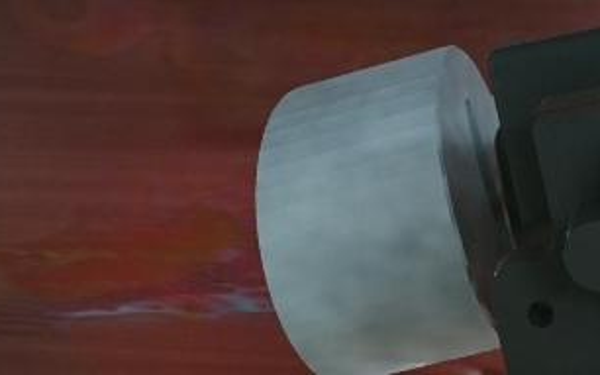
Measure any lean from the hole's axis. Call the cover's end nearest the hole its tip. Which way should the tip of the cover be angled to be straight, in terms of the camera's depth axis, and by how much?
Away from the camera, 9°
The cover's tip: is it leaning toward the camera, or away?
toward
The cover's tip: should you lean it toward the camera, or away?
away
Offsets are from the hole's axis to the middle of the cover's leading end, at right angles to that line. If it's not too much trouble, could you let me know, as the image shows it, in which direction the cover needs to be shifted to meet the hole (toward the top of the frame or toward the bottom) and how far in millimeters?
Toward the top of the frame, 6.0 mm
